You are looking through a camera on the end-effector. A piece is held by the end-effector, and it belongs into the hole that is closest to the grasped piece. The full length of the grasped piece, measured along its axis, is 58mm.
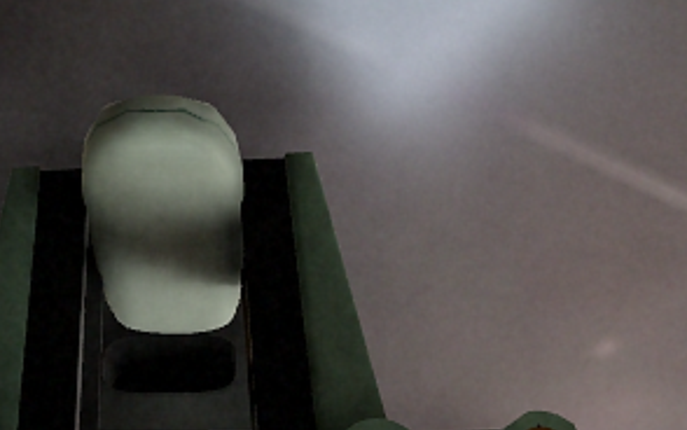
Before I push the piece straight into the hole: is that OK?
Not yet. Tilt the piece's back end 4° to the far side, pivoting on its leading end. Move the piece 2.4 mm left and 4.2 mm to the near side. Then guide it straight in.
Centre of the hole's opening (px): (169, 363)
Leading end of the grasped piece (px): (177, 324)
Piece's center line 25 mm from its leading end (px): (169, 249)
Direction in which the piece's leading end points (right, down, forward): [0.01, 0.51, 0.86]
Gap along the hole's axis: 6.6 mm
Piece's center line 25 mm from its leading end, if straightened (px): (167, 240)
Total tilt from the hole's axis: 4°
